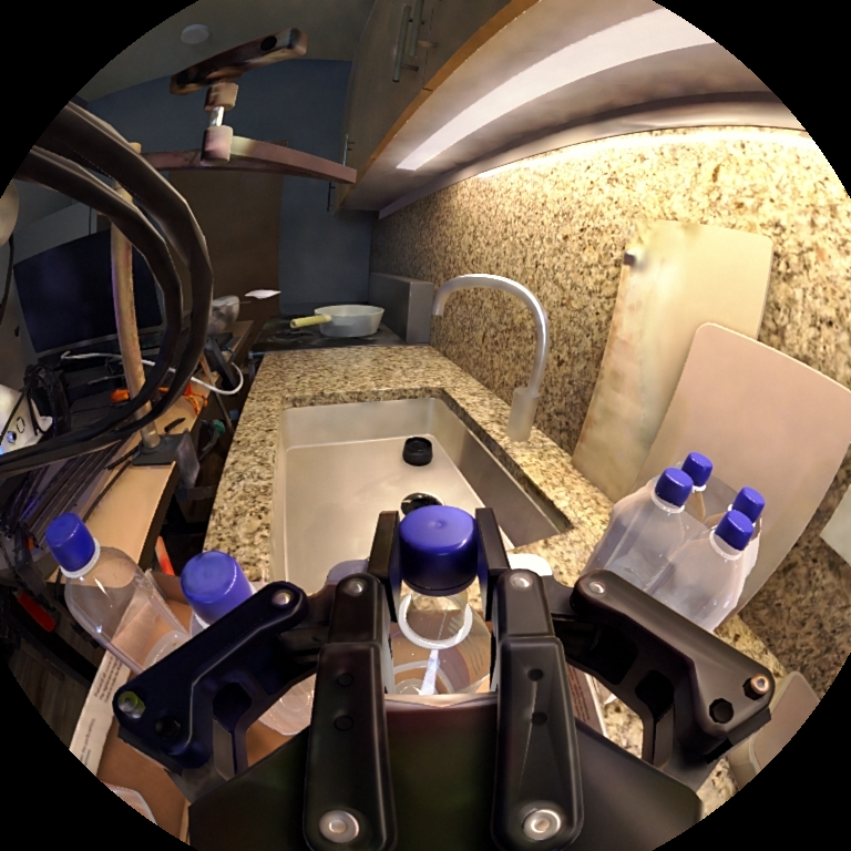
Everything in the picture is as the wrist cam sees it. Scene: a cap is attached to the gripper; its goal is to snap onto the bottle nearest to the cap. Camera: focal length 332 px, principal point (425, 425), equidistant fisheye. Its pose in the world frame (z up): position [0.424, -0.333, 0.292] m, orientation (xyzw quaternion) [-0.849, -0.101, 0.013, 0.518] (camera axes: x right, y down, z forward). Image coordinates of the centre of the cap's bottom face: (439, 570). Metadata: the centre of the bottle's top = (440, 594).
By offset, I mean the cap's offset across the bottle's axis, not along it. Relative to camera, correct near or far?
Near

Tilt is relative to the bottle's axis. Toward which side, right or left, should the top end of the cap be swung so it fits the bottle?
right

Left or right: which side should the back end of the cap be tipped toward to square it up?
Right
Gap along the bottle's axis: 14.4 mm
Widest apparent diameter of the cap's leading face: 78 px
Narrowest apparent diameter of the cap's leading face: 52 px

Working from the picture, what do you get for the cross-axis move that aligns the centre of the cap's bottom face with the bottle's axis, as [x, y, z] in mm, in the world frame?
[2.3, -1.5, 0.0]

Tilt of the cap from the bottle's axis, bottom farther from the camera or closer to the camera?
Closer

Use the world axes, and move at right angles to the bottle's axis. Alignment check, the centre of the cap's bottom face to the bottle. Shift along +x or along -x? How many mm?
+x, 2.3 mm

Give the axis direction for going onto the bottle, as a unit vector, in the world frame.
[0.00, 0.00, -1.00]

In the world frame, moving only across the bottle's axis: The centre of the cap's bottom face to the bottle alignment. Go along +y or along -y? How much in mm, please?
-y, 1.5 mm
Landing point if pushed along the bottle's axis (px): (435, 590)
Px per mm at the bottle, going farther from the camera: 2.0
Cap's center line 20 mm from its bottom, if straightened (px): (445, 534)
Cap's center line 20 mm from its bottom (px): (438, 528)
